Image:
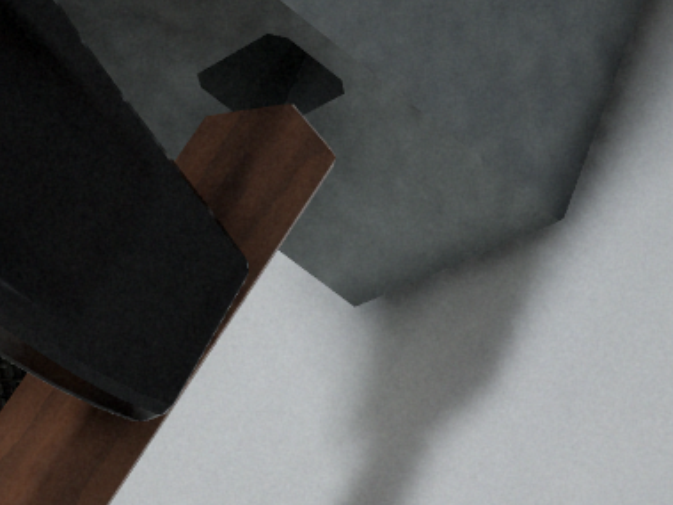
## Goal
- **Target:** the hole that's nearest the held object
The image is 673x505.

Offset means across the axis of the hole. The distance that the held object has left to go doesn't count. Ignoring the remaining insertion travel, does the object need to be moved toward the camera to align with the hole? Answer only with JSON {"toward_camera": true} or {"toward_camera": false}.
{"toward_camera": false}

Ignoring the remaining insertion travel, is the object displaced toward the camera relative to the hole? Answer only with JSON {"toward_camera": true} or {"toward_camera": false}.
{"toward_camera": true}

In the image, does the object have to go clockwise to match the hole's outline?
No.

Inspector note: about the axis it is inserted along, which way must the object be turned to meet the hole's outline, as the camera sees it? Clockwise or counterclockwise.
counterclockwise

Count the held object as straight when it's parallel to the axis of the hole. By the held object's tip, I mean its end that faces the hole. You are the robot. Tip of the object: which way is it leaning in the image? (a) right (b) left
a

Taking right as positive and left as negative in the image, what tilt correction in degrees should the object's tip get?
-9.1°

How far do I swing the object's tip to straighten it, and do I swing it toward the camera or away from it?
3.5°, away from the camera

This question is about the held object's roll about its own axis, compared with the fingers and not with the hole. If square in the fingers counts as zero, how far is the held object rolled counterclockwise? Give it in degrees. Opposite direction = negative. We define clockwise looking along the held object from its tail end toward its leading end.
-12.0
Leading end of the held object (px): [275, 131]
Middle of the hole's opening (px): [269, 83]
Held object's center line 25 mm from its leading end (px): [162, 298]
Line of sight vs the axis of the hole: 55.9 deg
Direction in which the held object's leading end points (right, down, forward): [0.50, -0.75, 0.43]
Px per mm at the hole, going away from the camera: 4.9
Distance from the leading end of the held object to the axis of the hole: 3.2 mm
